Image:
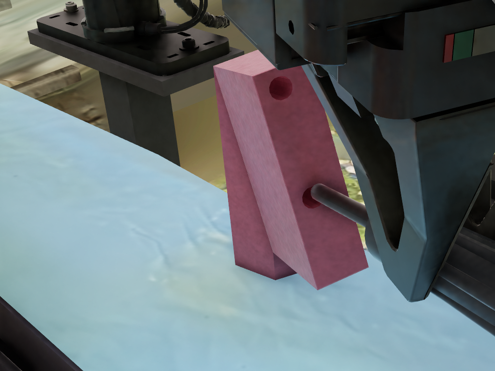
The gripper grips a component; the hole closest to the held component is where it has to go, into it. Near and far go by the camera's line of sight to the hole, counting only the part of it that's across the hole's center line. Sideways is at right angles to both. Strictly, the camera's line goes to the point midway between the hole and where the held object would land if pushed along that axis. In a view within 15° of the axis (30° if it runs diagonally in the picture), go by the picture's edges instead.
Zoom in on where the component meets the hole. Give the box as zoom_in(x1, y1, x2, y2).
zoom_in(260, 140, 360, 240)
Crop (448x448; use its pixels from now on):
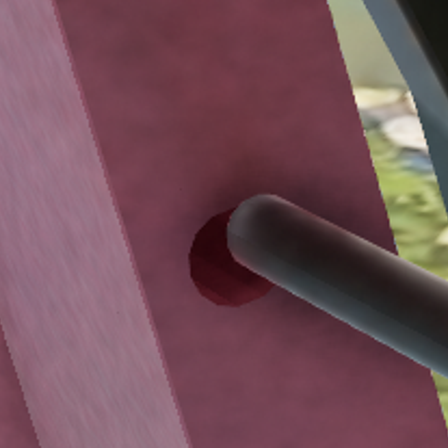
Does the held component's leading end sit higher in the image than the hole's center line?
Yes
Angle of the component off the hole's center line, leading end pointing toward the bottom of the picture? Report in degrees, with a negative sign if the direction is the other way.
0
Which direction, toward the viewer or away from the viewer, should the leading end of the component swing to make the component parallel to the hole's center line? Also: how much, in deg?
Away, 1°
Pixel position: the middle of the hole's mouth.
[238, 256]
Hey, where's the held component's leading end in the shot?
[254, 227]
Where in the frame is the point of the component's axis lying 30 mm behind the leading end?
[422, 321]
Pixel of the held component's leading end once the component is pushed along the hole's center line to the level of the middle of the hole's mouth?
[245, 222]
